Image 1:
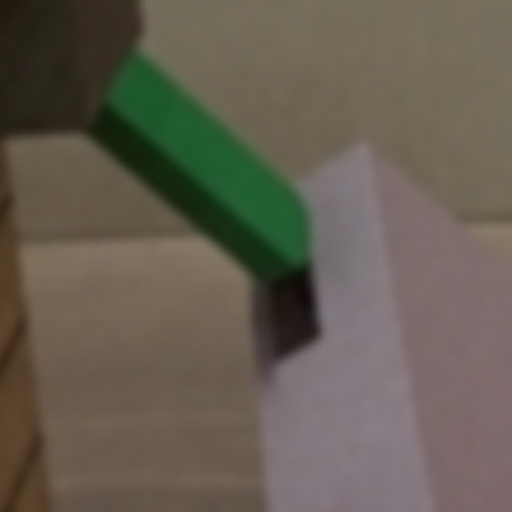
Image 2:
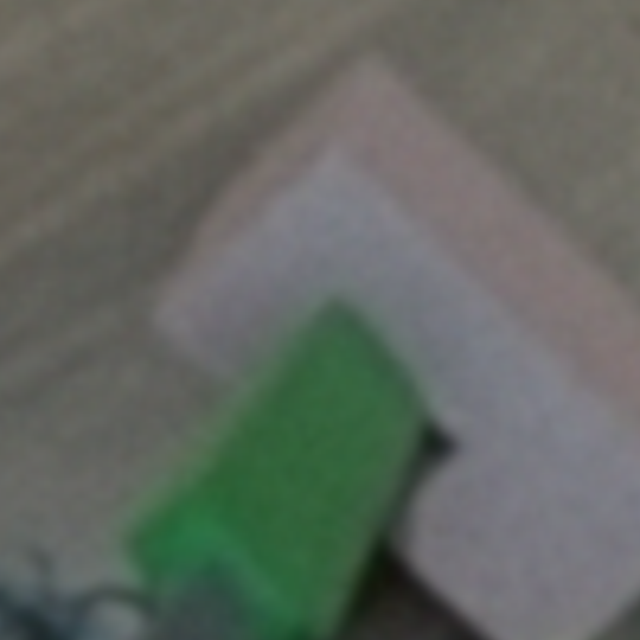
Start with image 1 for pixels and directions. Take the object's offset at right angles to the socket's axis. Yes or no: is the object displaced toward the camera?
No
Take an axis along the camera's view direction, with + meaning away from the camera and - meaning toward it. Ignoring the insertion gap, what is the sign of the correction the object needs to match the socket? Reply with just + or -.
-
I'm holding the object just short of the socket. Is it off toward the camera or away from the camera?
It's off away from the camera.
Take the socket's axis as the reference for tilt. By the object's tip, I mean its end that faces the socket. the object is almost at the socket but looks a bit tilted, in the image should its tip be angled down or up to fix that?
its tip should be angled up.
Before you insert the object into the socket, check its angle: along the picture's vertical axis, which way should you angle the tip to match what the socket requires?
Up
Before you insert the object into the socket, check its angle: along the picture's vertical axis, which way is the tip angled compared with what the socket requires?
Down
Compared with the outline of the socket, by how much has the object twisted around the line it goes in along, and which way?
Clockwise, 6°.
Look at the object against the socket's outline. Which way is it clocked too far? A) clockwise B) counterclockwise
A
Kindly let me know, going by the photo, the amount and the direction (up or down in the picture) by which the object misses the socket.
Up, 5.8 mm
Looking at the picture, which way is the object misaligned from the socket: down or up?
Up
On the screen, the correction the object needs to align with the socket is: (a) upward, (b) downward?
(b) downward
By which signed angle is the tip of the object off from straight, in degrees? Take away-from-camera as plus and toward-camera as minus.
-4°
